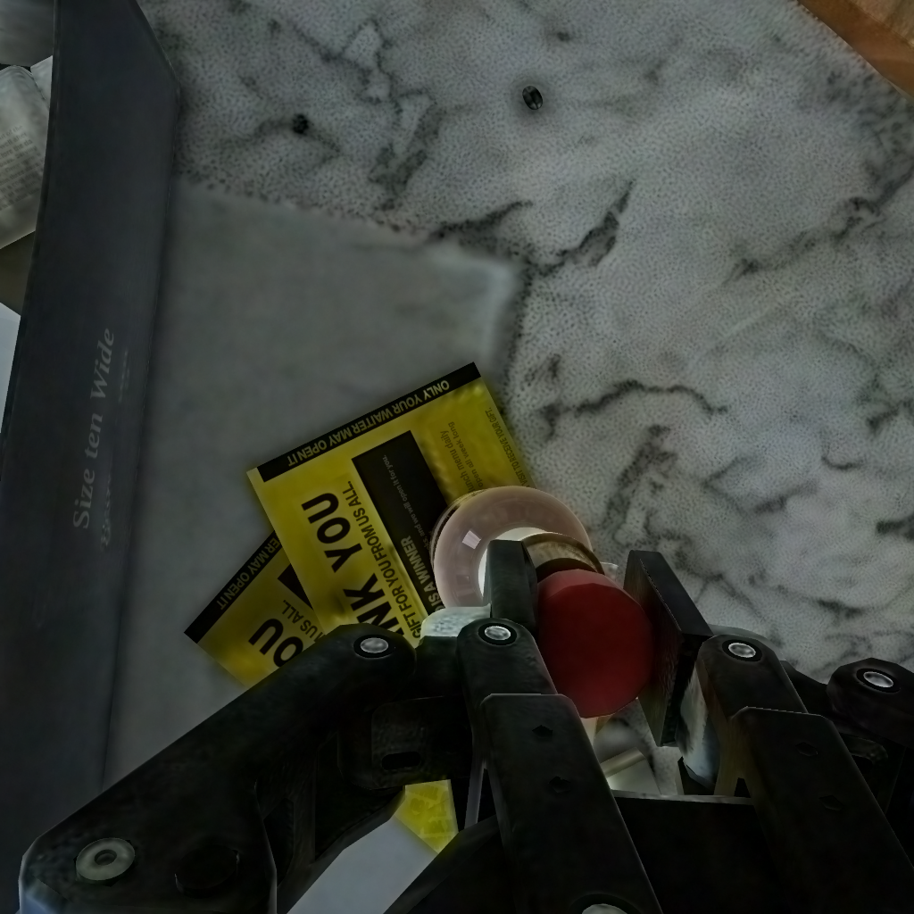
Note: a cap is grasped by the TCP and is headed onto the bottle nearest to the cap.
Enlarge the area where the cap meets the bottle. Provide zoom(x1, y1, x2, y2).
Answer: zoom(410, 480, 680, 750)
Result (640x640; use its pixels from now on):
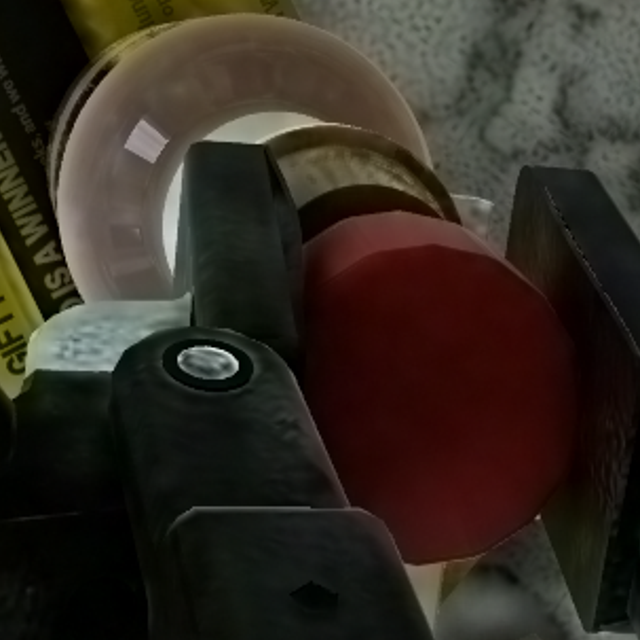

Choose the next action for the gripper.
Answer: Swing the cap's rear end 6° up in the image, pivoting on its leading end. Shift the cap 1 mm left and 4 mm up in the image. Then slide it straight on.
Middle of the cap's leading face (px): x=391, y=354
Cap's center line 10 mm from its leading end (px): x=414, y=390
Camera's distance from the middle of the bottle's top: 16.9 cm
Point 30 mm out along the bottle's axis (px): x=445, y=348
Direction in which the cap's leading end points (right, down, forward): [-0.03, -0.06, 1.00]

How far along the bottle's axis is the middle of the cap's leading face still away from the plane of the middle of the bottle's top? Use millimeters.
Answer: Can't tell exactly from nearly end-on: roughly 0 to 10 mm. A look from the side would help.
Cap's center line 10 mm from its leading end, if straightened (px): x=417, y=375
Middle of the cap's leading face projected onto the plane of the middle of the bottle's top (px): x=379, y=344
